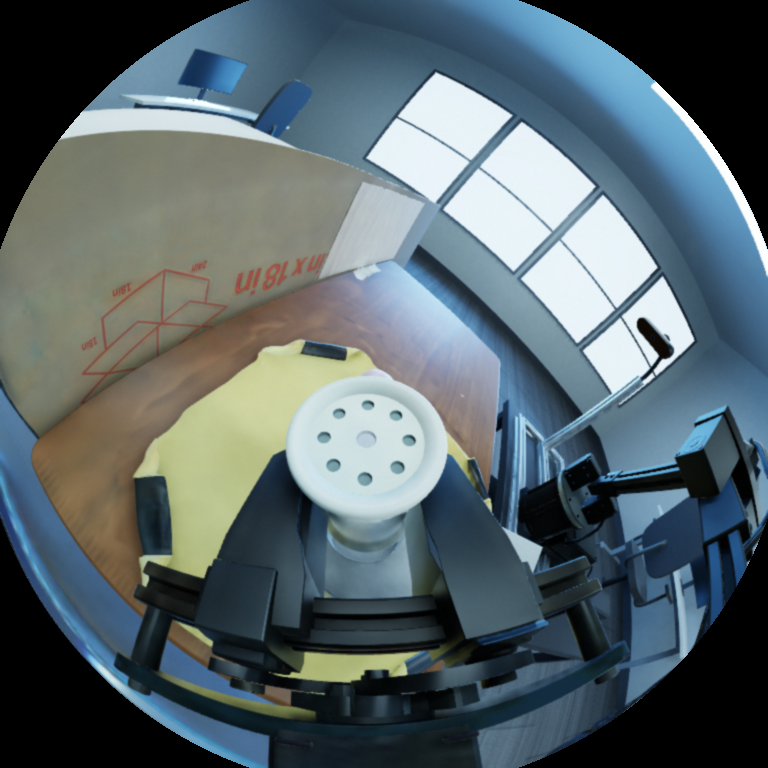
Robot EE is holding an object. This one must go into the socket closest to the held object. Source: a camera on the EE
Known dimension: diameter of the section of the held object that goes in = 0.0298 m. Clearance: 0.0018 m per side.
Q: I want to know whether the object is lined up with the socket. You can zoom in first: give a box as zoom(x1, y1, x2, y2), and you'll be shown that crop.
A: zoom(260, 390, 450, 580)
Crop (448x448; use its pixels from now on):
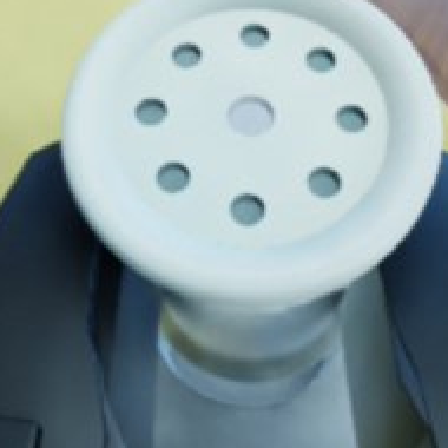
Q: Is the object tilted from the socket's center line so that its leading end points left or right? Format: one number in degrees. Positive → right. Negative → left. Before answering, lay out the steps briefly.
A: Leading end at [252, 282]
30 mm back along its center line: [251, 204]
If it were straight, that would be at [258, 214]
The difference has a component of 6.8 px left
At about 9.88 px/mm, that's 6.8 / 9.88 = 0.7 mm
Its back end leans asin(0.7 / 30) = 1° that way, so its leading end points right
Final answer: +1
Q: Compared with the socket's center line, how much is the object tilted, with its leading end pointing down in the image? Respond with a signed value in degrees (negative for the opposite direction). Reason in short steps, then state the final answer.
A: Leading end at [252, 282]
30 mm back along its center line: [251, 204]
If it were straight, that would be at [258, 214]
The difference has a component of 10.0 px up in the image
At about 9.12 px/mm, that's 10.0 / 9.12 = 1.1 mm
Its back end leans asin(1.1 / 30) = 2° that way, so its leading end points down in the image
Final answer: +2
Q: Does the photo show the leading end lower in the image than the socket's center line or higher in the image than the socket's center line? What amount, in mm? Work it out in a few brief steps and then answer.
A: Leading end at [252, 282], socket at [249, 312]
Gap along the axis ≈ 22.6 mm
Pushed straight in, it lands at [250, 311]
Its miss has a component of 1.4 px up in the image
Scale that way ≈ 5.47 px/mm
Offset = 1.4 / 5.47 = 0.3 mm
Final answer: higher, 0.3 mm
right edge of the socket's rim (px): [345, 313]
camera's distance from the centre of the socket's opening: 11.9 cm
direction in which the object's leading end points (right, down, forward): [-0.05, 0.66, 0.75]
